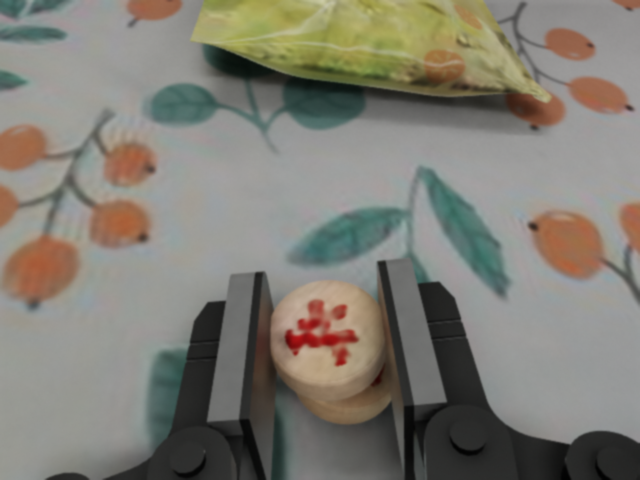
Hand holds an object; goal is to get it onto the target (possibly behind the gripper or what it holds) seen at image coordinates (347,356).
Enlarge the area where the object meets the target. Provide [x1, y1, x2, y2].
[230, 210, 500, 480]
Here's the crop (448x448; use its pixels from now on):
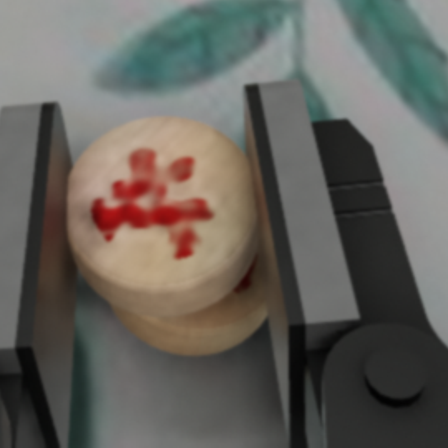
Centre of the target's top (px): [195, 242]
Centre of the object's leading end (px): [165, 230]
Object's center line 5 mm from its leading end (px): [162, 211]
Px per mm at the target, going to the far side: 6.7
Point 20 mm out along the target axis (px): [211, 162]
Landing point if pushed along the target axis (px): [163, 245]
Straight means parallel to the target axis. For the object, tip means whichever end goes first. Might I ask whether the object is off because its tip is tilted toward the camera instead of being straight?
No
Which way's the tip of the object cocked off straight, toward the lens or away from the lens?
Away
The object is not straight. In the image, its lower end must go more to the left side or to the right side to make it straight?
left
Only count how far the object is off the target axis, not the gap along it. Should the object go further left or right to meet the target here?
right
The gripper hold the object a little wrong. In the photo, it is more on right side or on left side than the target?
Left side
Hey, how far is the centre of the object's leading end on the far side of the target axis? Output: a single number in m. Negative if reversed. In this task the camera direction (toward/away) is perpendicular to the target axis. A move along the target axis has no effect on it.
-0.001
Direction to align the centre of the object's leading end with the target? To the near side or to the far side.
Far side
